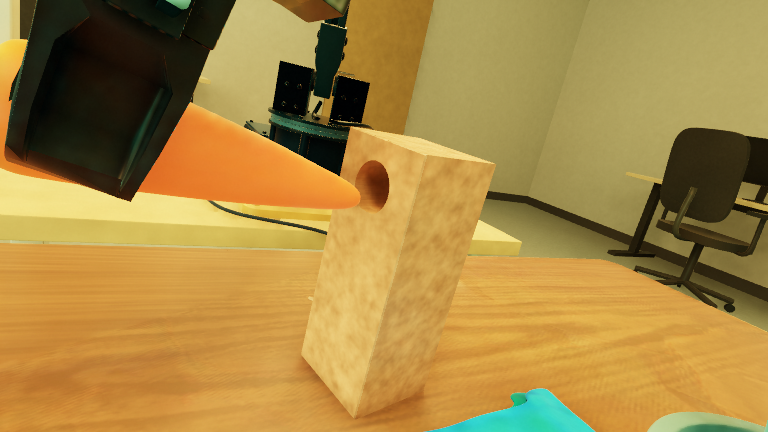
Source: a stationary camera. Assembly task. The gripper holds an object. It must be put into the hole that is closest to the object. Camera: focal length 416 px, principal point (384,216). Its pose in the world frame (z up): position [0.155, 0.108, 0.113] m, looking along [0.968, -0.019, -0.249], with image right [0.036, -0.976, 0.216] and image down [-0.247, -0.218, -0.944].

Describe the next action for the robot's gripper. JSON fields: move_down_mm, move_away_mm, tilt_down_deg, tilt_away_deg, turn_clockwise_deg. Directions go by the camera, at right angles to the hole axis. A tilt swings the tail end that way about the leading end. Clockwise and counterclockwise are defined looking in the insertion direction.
{"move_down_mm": -4.4, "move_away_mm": 3.4, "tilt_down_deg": 12, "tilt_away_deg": -9, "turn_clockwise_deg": 0}
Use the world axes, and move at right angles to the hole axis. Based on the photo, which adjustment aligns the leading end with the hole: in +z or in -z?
+z
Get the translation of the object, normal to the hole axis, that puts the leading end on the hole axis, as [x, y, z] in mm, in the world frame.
[3.3, 3.0, 3.4]
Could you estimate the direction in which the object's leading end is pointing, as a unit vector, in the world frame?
[0.51, -0.85, -0.15]
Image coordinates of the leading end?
(359,199)
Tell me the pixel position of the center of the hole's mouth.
(371,187)
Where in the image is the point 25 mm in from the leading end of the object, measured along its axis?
(289,181)
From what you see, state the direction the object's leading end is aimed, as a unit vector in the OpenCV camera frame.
[0.81, 0.20, 0.55]
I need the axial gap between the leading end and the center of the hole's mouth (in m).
0.0080 m
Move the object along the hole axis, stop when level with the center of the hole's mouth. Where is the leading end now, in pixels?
(377,200)
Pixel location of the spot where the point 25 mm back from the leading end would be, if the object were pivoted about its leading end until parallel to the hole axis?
(292,197)
